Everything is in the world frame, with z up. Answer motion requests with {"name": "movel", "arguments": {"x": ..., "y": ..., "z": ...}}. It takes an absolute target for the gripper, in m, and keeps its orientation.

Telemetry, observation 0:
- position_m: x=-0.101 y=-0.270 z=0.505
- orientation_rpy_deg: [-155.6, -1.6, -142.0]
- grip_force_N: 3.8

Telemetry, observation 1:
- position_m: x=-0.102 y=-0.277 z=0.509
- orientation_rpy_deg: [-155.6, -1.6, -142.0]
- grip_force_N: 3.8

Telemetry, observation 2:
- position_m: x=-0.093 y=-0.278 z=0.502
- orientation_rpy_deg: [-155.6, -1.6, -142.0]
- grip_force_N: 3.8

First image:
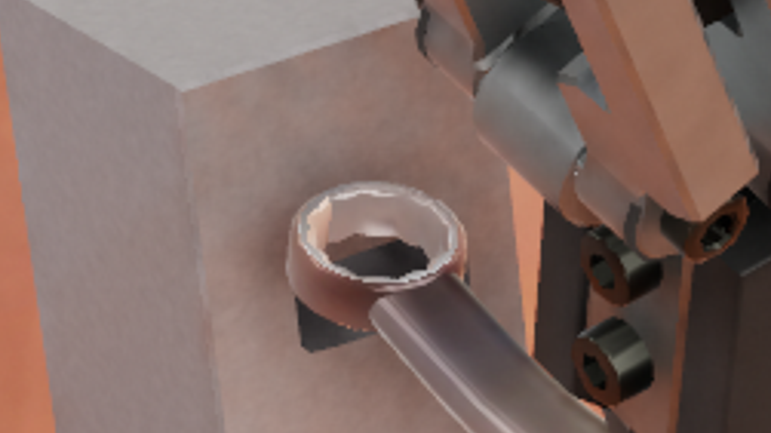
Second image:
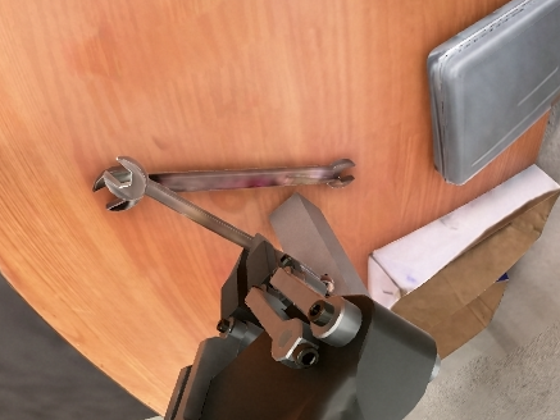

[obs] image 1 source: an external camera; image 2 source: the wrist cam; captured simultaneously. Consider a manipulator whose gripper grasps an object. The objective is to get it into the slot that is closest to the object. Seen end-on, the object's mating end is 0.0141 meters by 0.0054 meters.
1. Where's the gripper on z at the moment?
0.502 m

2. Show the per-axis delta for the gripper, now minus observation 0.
x=0.008 y=-0.008 z=-0.003

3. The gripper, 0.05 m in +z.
{"name": "movel", "arguments": {"x": -0.093, "y": -0.278, "z": 0.552}}
